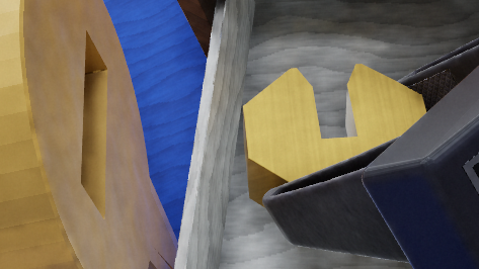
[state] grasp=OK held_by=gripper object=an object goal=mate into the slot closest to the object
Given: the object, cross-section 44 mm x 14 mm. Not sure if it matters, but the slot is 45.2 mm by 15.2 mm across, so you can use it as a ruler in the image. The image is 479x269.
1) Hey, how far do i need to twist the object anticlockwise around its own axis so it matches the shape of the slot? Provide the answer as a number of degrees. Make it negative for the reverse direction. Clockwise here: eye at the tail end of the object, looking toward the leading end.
8

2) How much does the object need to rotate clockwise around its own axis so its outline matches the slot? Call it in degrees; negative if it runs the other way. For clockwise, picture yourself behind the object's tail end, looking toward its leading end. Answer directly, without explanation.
-8

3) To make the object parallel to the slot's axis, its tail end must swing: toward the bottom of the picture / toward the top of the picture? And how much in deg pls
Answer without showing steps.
up, 8°

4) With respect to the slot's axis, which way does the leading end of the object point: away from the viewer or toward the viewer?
toward

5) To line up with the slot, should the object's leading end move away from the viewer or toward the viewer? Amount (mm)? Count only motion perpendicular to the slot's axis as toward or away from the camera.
toward, 21.1 mm

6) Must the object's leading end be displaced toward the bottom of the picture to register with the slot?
no

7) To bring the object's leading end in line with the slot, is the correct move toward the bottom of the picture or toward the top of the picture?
up

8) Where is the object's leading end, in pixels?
(246, 151)

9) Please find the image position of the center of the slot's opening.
(95, 122)

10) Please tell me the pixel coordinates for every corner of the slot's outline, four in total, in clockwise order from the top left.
(86, 29), (107, 68), (104, 220), (80, 183)

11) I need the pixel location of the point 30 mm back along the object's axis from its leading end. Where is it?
(369, 143)

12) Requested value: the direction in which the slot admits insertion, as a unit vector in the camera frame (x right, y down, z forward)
[-0.95, 0.21, 0.21]

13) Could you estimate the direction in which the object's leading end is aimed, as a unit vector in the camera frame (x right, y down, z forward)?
[-1.00, 0.07, 0.02]

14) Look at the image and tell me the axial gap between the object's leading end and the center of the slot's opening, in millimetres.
29.6 mm

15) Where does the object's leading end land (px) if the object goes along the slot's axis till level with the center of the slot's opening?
(130, 175)
